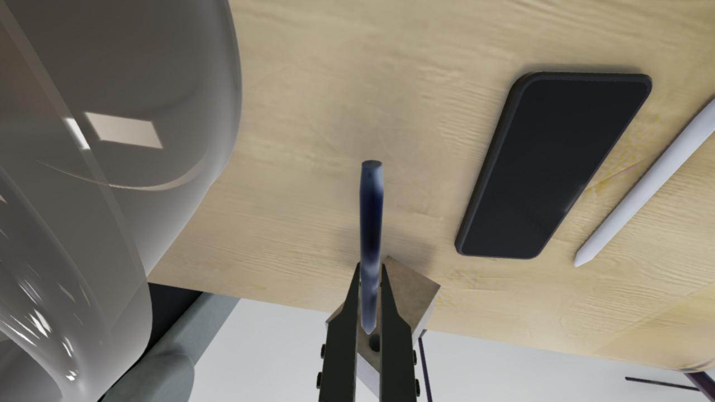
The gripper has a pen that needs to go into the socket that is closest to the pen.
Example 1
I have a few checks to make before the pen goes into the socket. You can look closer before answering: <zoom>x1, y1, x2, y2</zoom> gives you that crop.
<zoom>330, 290, 430, 390</zoom>
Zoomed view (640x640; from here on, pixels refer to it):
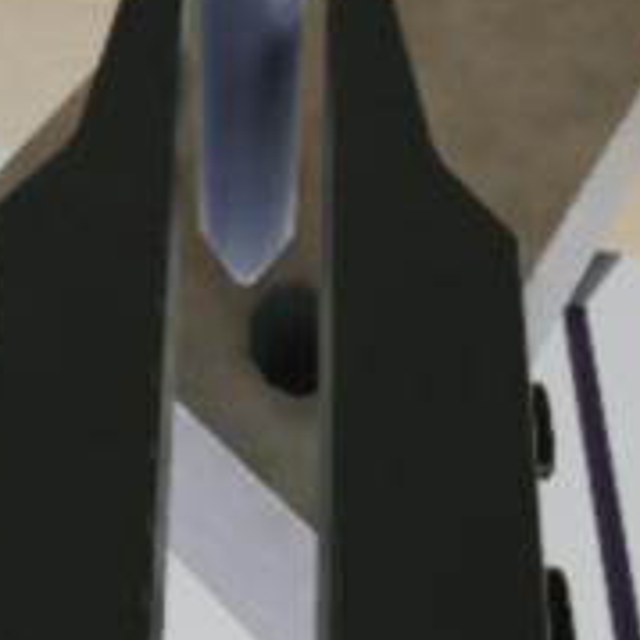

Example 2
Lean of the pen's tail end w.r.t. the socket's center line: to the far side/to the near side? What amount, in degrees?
1° to the far side

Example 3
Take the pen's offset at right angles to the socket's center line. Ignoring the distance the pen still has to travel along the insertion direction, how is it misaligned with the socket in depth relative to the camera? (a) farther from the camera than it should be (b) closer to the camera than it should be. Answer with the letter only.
a

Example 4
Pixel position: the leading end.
(245, 270)

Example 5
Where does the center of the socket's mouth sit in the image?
(298, 338)

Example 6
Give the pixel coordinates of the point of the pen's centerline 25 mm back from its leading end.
(248, 155)

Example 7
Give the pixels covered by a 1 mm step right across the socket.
8.3

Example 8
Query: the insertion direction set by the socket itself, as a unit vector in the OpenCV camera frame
[0.02, 0.83, 0.55]

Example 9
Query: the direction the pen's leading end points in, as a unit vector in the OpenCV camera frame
[0.02, 0.84, 0.55]

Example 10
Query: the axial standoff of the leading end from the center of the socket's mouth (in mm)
11.8

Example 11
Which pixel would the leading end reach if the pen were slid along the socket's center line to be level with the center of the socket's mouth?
(244, 316)

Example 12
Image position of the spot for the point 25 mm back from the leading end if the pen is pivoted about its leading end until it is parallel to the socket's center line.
(247, 158)

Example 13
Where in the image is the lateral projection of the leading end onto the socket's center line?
(301, 292)
